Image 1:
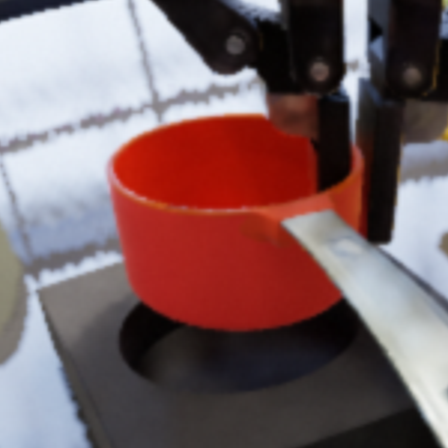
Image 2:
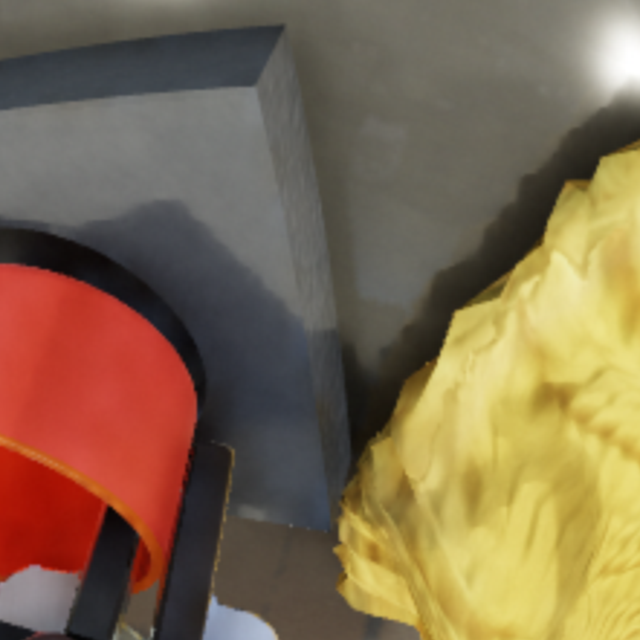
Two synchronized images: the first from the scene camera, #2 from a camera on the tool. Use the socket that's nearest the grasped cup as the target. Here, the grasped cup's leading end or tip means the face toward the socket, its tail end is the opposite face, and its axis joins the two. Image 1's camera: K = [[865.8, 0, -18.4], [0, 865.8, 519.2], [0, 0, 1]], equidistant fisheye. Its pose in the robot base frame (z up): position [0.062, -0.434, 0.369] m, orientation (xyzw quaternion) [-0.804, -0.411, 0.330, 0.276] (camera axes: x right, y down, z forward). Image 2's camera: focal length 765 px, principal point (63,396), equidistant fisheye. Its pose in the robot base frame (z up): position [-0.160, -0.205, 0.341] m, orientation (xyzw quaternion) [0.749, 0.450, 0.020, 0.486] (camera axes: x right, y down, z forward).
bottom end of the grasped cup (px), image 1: (241,271)
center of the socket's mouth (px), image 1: (237,319)
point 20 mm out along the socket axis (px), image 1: (225,251)
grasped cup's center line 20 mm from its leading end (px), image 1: (237,202)
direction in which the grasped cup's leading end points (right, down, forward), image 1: [0.21, 0.70, 0.69]
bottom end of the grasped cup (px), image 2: (45,369)
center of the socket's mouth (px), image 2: (55,351)
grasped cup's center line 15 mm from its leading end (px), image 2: (18,434)
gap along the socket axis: 10.0 mm
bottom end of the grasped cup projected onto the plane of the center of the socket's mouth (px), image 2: (67,332)
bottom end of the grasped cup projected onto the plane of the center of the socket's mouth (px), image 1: (246,304)
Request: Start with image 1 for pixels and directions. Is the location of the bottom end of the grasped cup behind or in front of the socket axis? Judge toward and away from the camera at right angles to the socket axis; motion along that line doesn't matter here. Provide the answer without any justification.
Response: behind
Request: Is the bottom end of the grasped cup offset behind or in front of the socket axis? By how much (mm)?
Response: 7.1 mm behind
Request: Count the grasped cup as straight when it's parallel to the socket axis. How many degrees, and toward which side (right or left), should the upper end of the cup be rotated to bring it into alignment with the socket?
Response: 6° to the left
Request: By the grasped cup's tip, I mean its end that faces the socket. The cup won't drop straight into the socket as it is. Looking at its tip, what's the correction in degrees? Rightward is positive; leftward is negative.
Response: +6°
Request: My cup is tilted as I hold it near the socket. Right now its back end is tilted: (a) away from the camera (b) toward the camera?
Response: b
